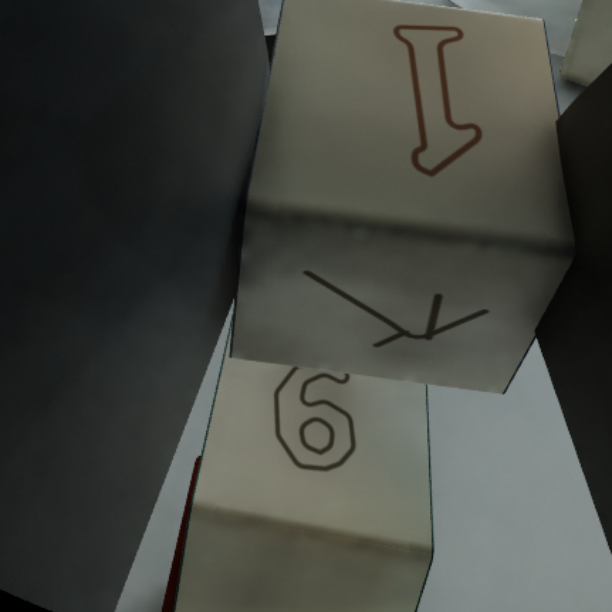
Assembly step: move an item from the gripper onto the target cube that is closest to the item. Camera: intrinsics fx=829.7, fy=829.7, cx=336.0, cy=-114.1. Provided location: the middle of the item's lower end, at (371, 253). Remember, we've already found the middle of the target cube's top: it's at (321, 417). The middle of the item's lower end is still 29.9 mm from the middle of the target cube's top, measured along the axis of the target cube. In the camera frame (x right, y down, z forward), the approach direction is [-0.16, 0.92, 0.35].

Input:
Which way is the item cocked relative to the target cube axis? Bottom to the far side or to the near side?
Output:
Far side
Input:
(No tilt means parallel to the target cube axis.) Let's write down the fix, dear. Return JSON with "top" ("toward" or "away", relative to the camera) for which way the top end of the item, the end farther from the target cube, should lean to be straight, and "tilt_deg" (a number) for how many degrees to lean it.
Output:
{"top": "away", "tilt_deg": 17}
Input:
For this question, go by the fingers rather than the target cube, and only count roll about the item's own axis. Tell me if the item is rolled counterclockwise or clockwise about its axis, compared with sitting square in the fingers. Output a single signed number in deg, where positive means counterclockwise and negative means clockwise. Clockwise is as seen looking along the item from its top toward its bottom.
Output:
2
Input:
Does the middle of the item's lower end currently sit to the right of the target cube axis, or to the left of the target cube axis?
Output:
Right
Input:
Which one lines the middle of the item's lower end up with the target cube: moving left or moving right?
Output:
Left
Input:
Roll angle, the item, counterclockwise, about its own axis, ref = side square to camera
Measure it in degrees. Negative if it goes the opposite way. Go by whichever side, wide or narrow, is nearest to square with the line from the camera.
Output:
9
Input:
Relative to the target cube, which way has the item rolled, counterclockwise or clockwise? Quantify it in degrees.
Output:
Counterclockwise, 1 deg
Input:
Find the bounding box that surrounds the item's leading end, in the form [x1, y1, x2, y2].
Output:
[227, 138, 503, 398]
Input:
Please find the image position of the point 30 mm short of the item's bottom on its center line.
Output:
(405, 98)
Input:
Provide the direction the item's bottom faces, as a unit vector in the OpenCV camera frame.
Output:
[-0.09, 0.80, 0.60]
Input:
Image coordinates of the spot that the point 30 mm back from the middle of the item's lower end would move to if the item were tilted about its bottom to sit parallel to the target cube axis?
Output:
(419, 47)
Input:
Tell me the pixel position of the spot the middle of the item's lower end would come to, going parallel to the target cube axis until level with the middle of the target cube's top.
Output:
(332, 420)
